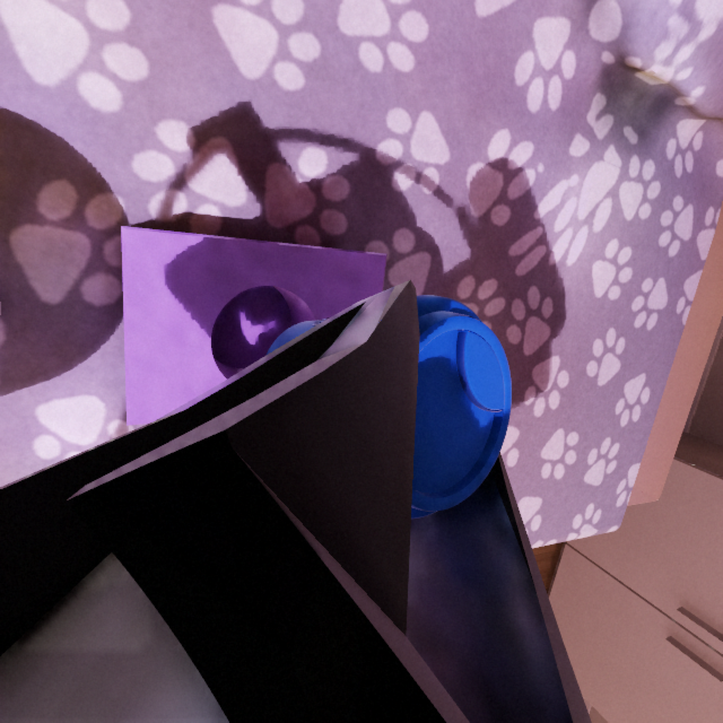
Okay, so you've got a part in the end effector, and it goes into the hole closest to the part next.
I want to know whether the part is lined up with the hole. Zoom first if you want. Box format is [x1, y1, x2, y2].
[160, 260, 510, 610]
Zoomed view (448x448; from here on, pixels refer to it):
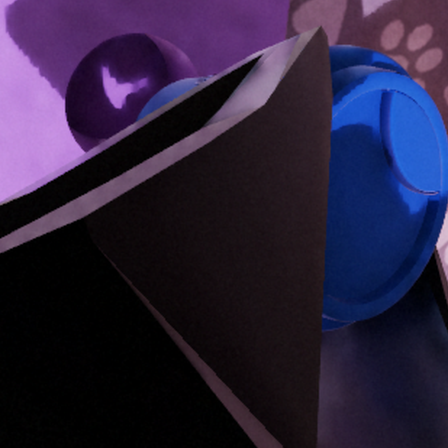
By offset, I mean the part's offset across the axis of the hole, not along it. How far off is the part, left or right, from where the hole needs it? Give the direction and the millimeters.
1.1 mm right
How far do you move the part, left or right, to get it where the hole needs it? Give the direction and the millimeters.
1.1 mm left
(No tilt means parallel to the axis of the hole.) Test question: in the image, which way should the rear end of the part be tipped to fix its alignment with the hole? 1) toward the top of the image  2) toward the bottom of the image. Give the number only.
2
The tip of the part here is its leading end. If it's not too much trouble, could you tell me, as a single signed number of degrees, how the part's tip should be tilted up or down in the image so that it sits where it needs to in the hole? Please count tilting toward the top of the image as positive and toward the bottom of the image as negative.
+6.8°
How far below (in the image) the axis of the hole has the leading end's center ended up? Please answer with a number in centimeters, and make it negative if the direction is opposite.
0.17
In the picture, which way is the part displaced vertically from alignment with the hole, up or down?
Down
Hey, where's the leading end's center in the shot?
(190, 149)
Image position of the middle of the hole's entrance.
(137, 103)
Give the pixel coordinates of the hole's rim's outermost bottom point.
(142, 168)
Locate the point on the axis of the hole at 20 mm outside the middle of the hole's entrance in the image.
(164, 124)
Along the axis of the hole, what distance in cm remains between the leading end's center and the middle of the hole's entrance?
3.25 cm
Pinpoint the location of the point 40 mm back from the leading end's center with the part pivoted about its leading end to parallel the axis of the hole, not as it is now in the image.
(301, 240)
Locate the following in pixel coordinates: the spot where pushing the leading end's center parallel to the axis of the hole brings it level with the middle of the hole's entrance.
(142, 110)
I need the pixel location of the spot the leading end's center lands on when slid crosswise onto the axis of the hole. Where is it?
(185, 141)
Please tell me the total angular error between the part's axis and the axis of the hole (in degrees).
14.1 degrees
